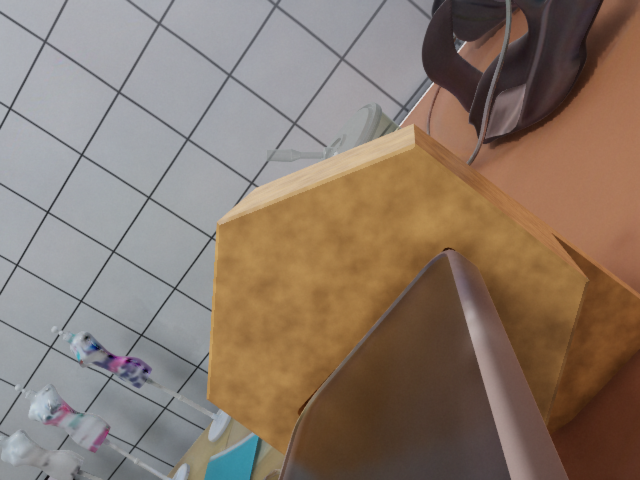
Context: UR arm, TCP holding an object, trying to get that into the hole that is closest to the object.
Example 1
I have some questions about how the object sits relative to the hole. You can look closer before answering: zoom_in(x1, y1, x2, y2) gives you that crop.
zoom_in(150, 90, 540, 480)
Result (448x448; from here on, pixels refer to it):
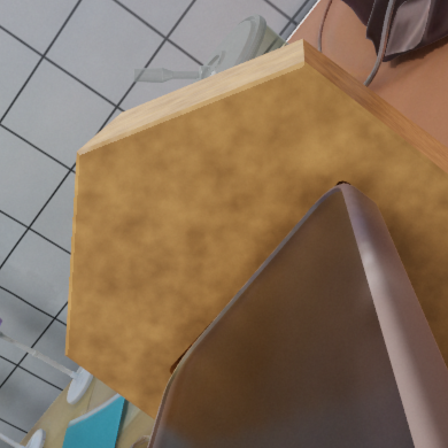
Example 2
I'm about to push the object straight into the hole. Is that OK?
Not yet. Swing the object's rear end 2° away from the camera, pivoting on its leading end. Shift the object 0.38 cm away from the camera. Then push it straight in.
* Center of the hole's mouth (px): (265, 294)
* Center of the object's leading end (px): (265, 287)
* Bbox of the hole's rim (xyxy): [166, 177, 378, 394]
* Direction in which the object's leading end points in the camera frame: [0.13, -0.27, 0.95]
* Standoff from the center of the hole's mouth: 0.31 cm
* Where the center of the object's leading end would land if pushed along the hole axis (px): (266, 282)
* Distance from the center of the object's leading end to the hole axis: 0.38 cm
